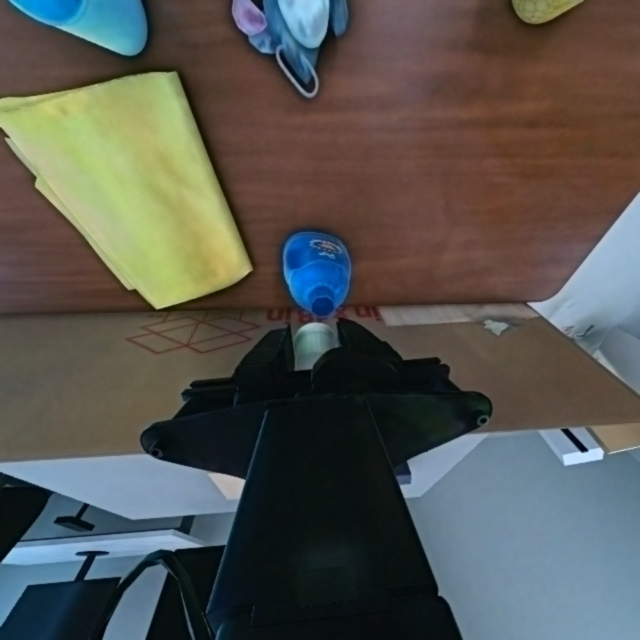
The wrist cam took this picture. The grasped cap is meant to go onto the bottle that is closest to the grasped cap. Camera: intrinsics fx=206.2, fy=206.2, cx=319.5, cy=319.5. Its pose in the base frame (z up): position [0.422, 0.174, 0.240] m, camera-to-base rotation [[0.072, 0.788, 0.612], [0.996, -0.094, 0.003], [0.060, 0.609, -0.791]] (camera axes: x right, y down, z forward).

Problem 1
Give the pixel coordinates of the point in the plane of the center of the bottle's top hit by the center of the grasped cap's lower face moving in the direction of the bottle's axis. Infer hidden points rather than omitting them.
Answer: (313,309)
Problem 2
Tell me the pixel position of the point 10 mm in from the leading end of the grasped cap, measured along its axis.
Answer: (316,349)
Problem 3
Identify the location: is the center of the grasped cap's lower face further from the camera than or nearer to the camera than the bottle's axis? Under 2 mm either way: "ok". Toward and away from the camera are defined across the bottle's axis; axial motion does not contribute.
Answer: ok
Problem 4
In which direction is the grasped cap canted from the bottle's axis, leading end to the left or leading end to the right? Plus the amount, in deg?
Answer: 0°
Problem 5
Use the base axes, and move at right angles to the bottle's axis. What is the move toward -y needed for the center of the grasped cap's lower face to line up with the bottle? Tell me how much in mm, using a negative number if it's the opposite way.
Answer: -7.0
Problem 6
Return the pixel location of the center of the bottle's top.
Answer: (322,306)
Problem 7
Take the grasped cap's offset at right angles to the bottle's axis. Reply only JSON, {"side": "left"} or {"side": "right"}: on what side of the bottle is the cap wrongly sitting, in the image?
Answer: {"side": "left"}
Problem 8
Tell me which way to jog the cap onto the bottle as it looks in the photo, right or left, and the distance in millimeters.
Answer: Right, 7.0 millimeters
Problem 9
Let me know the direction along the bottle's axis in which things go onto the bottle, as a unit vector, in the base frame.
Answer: [0.00, 0.00, -1.00]
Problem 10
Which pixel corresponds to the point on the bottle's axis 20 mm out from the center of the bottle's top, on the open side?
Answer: (325,323)
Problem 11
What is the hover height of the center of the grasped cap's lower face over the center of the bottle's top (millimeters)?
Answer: 32.9
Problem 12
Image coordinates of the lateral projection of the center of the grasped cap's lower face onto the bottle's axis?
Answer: (326,336)
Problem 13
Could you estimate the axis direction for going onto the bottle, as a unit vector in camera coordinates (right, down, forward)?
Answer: [-0.06, -0.61, 0.79]
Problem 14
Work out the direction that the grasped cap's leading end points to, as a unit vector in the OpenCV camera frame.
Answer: [-0.06, -0.53, 0.84]
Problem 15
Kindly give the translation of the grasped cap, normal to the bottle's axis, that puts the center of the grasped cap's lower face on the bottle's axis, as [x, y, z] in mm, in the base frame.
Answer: [-1.2, 7.0, 0.0]
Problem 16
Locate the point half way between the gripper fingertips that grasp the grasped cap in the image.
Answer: (315,341)
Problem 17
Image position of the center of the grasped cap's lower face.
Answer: (315,339)
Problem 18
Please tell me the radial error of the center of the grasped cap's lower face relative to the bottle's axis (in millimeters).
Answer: 7.1
